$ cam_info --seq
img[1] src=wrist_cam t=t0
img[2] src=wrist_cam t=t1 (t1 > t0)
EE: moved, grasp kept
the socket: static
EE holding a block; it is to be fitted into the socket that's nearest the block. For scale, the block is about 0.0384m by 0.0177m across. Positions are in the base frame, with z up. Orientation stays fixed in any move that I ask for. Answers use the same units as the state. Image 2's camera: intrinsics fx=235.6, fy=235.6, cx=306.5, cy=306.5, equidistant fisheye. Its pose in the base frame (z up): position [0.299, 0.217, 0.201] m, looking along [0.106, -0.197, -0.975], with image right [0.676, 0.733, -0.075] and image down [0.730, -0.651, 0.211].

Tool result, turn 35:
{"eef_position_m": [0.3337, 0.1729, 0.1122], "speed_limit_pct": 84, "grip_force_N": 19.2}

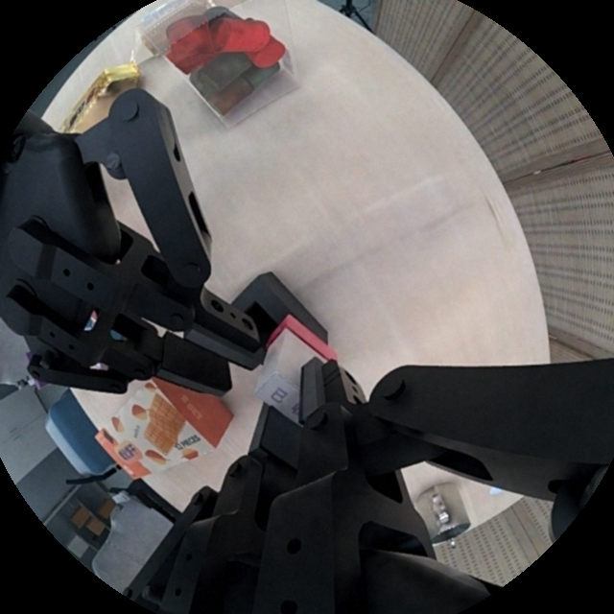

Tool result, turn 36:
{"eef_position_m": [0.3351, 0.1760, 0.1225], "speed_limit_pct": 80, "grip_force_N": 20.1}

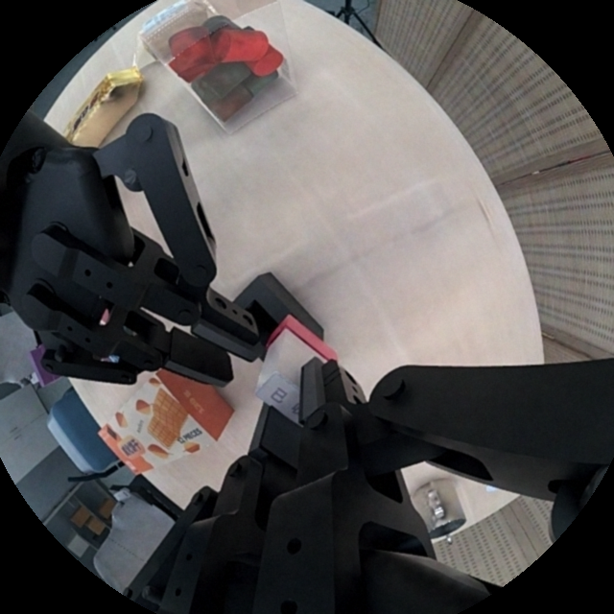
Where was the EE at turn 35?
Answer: [0.3337, 0.1729, 0.1122]
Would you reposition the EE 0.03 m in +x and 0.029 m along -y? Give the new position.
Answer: [0.3651, 0.1470, 0.1225]
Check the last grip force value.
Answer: 20.1 N
